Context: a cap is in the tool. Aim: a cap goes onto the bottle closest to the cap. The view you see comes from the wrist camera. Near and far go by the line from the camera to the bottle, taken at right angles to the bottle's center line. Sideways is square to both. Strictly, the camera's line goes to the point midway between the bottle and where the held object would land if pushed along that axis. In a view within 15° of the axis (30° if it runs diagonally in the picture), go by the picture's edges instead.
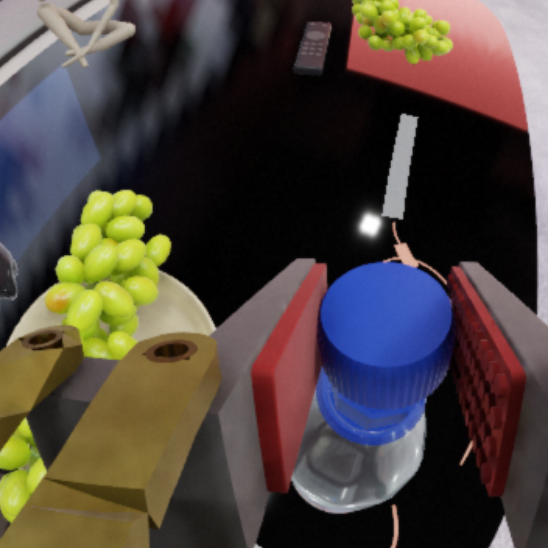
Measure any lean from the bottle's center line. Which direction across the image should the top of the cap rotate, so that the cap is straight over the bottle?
Right
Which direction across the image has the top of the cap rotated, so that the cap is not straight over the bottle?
Left
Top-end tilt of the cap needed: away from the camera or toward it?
The top end needs tilting 7° toward the camera.
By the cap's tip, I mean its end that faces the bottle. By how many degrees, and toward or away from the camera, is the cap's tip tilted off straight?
7 degrees, toward the camera.
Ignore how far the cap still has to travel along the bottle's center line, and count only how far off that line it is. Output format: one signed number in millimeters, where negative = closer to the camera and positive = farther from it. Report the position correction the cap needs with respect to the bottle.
-1.6
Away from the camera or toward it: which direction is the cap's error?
Away from the camera.
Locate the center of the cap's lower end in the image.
(385, 351)
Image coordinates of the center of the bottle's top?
(380, 372)
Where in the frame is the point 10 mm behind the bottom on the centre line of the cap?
(386, 326)
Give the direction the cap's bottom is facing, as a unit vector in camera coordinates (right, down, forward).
[-0.01, 0.65, 0.76]
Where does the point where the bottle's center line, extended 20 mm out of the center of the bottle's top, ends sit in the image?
(393, 341)
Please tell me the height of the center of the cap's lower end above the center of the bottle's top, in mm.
10.0
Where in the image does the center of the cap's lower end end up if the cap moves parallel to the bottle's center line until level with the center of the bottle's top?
(379, 365)
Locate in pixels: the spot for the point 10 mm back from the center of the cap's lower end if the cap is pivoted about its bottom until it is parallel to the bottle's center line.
(392, 334)
